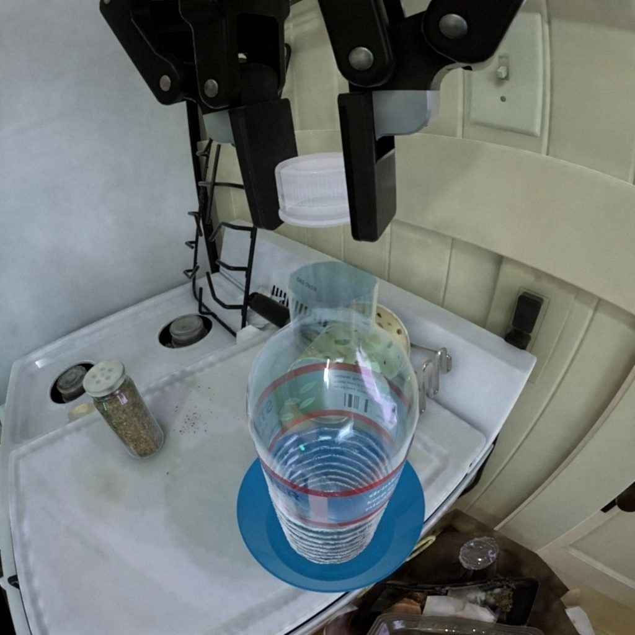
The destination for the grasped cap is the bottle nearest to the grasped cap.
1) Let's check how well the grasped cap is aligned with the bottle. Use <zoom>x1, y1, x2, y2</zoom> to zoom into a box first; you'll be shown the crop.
<zoom>230, 120, 450, 340</zoom>
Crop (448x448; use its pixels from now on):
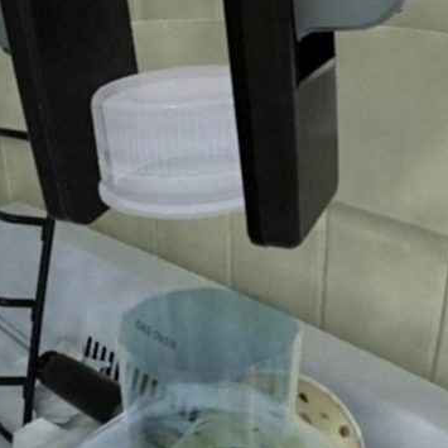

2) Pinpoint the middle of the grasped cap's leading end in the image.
[196, 179]

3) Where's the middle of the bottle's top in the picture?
[207, 323]

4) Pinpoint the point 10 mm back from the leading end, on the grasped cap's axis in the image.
[190, 114]

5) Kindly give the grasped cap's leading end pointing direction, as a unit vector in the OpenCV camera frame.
[0.10, 0.76, 0.64]

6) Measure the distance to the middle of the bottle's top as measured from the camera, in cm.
8.5 cm

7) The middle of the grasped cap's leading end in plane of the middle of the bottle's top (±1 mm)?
No

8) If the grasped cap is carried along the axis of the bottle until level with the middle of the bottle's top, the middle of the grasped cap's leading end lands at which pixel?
[199, 274]

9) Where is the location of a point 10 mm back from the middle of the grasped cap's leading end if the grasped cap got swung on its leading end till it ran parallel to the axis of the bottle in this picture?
[194, 113]

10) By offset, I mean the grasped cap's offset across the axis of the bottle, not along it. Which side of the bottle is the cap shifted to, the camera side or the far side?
The far side, 17 mm.

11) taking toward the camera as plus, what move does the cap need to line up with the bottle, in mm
+17 mm

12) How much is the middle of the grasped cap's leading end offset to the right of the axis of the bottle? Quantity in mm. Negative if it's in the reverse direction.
-1

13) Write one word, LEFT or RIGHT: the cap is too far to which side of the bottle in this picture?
LEFT

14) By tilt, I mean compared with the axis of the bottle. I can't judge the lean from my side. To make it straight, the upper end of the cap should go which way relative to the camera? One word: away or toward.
away

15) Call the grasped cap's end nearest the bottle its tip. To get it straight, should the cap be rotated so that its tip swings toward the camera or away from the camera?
Toward the camera
